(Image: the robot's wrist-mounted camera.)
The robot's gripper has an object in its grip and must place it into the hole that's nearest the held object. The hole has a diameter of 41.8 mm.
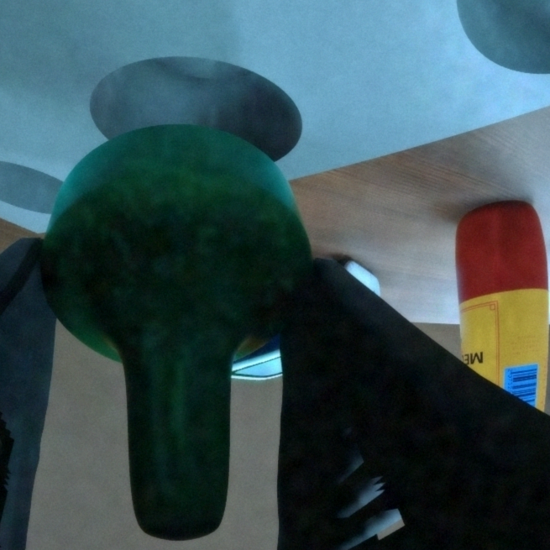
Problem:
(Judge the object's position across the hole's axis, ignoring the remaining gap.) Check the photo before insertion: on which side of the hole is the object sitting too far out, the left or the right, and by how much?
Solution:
The left, 0.6 mm
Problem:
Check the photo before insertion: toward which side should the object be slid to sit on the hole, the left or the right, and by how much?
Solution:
The right, 0.6 mm
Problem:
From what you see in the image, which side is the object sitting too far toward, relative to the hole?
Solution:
The left
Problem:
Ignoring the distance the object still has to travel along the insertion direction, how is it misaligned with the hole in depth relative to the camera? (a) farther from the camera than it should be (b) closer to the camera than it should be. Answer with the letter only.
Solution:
b
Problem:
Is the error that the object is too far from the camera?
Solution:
No
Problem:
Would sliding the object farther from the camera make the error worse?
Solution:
No
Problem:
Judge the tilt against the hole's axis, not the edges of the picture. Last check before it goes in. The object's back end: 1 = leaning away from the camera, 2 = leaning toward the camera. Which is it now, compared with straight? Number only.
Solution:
2
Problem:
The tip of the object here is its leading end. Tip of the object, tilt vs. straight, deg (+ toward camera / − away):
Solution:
-34.3°
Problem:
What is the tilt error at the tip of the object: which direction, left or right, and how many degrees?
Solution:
Left, 6.2°
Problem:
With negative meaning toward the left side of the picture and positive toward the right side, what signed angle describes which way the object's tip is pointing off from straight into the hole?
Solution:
-6.2°
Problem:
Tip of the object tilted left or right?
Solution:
Left
